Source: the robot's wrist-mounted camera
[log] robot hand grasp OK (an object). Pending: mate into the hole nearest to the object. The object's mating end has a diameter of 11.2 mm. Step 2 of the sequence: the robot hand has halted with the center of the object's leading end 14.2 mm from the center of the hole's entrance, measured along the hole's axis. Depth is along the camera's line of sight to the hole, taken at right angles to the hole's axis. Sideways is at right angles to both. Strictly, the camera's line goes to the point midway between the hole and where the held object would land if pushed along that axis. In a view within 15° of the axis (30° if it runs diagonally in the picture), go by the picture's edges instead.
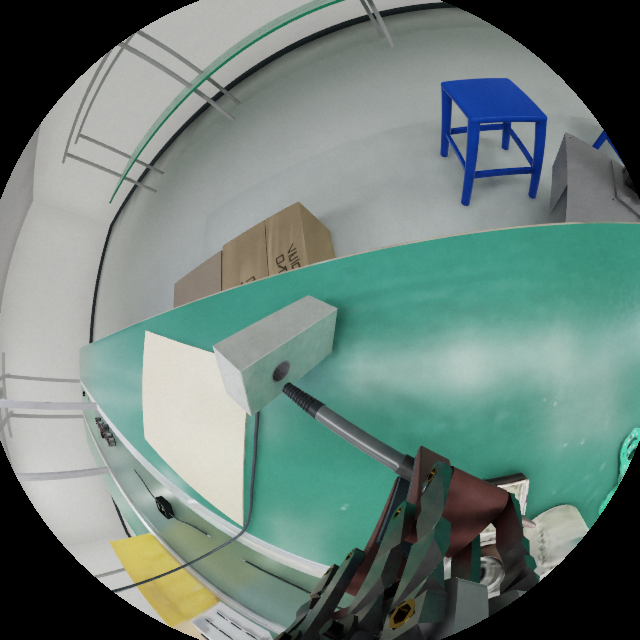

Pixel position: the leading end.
(285, 386)
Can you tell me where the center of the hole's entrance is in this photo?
(281, 371)
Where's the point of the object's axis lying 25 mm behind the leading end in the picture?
(313, 406)
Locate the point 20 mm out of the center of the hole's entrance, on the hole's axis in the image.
(300, 385)
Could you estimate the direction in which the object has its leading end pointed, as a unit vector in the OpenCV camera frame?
[-0.77, -0.40, 0.49]
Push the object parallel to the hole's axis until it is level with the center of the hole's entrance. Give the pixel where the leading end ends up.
(271, 376)
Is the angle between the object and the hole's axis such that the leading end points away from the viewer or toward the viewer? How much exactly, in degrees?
1° away
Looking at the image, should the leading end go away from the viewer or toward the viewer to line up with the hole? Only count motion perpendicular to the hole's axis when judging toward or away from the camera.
away
